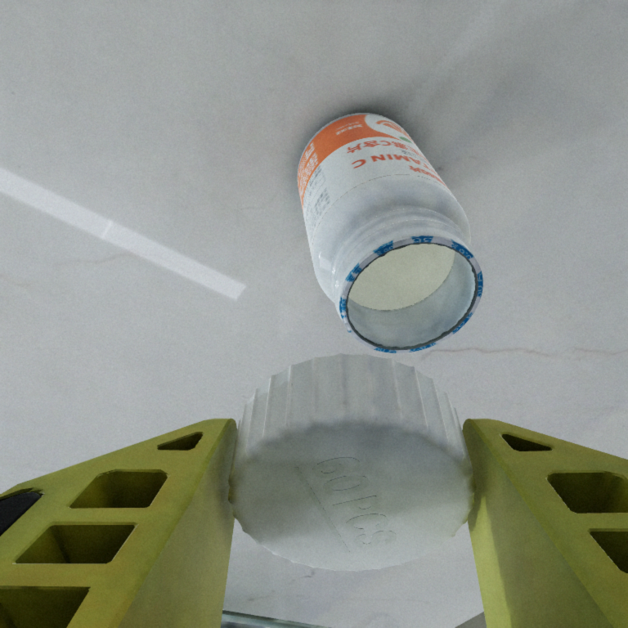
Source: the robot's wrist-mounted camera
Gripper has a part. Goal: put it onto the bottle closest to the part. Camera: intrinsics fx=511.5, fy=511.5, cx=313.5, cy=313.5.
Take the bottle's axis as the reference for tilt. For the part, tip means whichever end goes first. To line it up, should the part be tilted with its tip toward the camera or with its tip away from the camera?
Tilt it 7° with its tip toward the camera.
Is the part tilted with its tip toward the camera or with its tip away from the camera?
It's tilted 7° with its tip away from the camera.
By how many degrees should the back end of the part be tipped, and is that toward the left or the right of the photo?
6°, toward the right.
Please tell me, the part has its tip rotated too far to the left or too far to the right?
Too far to the right.
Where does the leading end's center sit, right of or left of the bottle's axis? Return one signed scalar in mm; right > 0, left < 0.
-21.8
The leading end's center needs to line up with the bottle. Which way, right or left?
right
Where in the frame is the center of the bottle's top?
(412, 300)
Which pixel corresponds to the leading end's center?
(347, 437)
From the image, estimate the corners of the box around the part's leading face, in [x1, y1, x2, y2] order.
[239, 351, 458, 505]
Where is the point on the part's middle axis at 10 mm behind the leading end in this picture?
(349, 480)
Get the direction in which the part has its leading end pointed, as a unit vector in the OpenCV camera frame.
[0.02, -0.56, 0.83]
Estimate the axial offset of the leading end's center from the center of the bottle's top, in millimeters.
35.1 mm
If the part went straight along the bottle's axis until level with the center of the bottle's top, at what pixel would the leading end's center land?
(324, 321)
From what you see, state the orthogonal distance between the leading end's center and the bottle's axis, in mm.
21.9 mm
